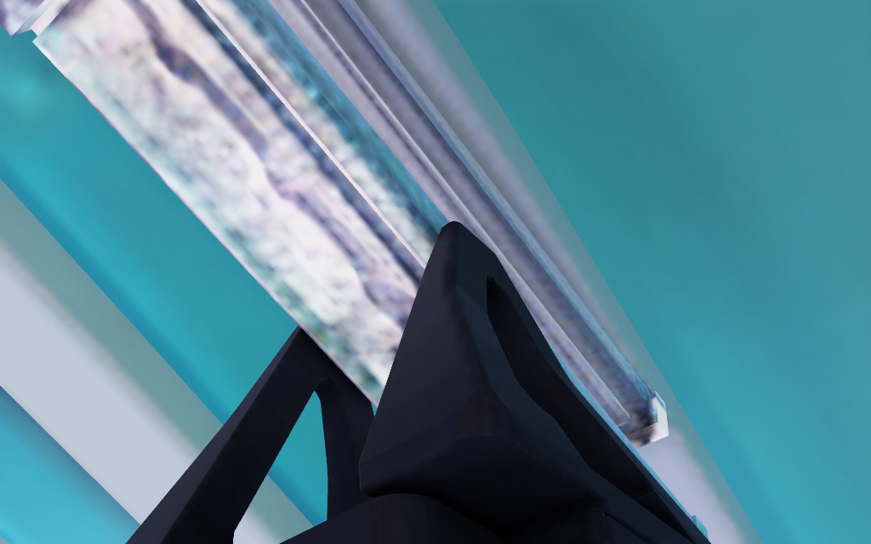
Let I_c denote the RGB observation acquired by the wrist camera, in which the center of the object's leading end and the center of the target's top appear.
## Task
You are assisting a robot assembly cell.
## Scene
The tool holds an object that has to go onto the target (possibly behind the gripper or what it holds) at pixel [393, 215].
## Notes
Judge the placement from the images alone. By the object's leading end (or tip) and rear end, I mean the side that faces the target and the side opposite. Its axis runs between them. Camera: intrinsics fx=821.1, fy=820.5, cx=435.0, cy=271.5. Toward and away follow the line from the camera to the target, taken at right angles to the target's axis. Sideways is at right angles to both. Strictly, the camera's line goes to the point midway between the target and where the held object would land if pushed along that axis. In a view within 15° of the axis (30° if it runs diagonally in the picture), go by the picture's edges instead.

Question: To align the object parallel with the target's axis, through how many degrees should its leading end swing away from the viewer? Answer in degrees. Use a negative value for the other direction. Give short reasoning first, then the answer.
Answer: Leading end at [404, 291]
10 mm back along its center line: [394, 315]
If it were straight, that would be at [394, 316]
The difference has a component of 0.9 px toward the viewer
At about 3.89 px/mm, that's 0.9 / 3.89 = 0.2 mm
Its rear end leans asin(0.2 / 10) = 1° that way, so its leading end points away from the viewer
Answer: -1

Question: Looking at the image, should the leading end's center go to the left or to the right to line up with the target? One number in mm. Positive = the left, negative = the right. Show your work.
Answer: Leading end at [404, 291], target at [393, 215]
Gap along the axis ≈ 28.9 mm
Pushed straight on, it lands at [427, 230]
Its miss has a component of 37.4 px to the right
Scale that way ≈ 4.03 px/mm
Offset = 37.4 / 4.03 = 9.3 mm
Answer: 9.3

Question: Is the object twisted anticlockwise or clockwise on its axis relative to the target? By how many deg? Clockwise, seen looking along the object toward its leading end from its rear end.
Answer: Anticlockwise, 1 degree

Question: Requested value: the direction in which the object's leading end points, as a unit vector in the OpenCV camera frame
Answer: [0.17, -0.48, 0.86]

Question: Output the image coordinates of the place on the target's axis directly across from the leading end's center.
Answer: [365, 274]
